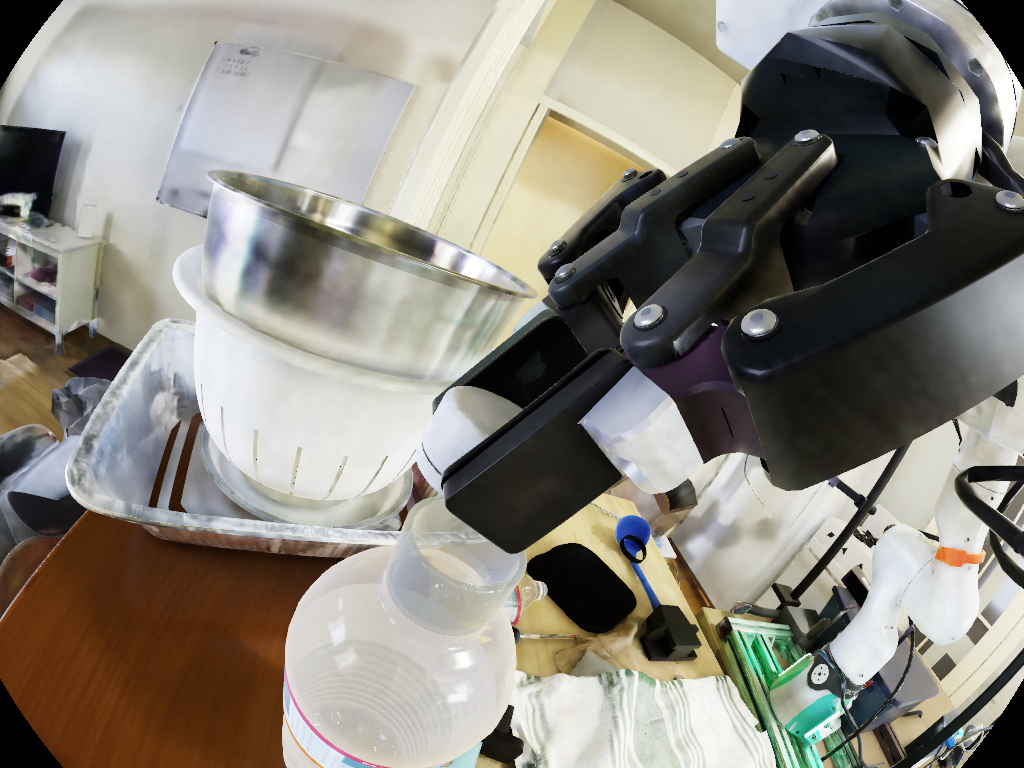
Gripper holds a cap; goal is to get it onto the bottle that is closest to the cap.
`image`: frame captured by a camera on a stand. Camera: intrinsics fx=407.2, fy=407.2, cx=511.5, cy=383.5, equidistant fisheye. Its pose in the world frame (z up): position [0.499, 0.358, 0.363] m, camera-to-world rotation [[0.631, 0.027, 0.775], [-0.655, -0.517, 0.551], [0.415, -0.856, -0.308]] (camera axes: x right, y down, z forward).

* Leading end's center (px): (470, 475)
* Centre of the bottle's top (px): (468, 539)
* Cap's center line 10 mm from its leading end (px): (492, 439)
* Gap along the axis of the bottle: 5.9 mm
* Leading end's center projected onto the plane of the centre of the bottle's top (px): (460, 495)

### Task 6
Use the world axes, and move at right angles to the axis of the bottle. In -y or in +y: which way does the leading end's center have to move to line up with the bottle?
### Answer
-y

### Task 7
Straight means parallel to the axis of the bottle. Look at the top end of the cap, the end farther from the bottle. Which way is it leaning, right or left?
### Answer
Right

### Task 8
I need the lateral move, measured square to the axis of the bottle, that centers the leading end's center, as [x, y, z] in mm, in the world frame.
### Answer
[-7.2, -11.3, 0.0]

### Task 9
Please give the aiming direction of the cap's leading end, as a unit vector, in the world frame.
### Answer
[-0.08, 0.04, -1.00]

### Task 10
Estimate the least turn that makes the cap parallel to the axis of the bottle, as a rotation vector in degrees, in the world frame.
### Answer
[-2, -5, 0]

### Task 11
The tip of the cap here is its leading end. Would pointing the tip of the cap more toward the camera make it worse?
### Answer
Yes

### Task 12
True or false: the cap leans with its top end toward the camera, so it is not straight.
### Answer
False

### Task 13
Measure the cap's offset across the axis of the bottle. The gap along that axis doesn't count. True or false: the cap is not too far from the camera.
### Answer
False
